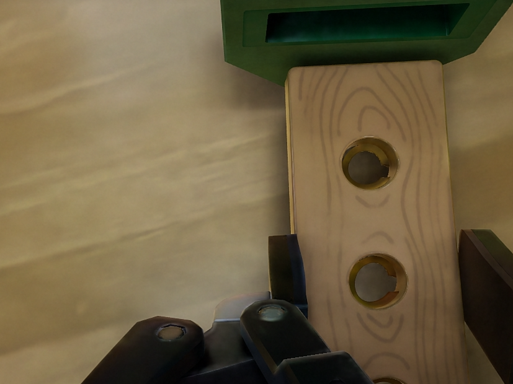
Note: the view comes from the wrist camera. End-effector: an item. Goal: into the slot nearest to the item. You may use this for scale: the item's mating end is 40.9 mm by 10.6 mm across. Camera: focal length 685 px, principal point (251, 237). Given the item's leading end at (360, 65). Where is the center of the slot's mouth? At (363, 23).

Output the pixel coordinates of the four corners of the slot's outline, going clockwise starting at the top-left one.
(267, 11), (470, 3), (449, 35), (265, 42)
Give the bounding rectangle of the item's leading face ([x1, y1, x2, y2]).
[285, 55, 436, 75]
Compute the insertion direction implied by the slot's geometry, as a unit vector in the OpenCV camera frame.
[-0.05, -0.99, 0.16]
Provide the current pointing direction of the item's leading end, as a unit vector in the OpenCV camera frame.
[-0.04, -0.99, 0.17]
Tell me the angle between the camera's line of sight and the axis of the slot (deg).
64
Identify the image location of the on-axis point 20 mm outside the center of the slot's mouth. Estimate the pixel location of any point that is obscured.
(369, 103)
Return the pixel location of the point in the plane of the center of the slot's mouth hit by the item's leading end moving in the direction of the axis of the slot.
(360, 58)
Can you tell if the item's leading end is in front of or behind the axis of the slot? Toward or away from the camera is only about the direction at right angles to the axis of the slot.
behind
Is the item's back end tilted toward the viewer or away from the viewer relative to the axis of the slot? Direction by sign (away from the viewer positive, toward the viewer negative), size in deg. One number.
0
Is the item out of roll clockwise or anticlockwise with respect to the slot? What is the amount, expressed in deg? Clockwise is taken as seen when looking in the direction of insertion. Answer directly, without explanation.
1° anticlockwise
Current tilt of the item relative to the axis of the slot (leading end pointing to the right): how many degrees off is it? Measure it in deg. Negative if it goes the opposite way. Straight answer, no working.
1
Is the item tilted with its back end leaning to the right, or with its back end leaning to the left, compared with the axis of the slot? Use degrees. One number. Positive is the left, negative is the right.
1
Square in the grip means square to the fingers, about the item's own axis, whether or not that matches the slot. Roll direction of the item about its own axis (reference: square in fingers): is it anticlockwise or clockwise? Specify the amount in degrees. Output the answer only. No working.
0°
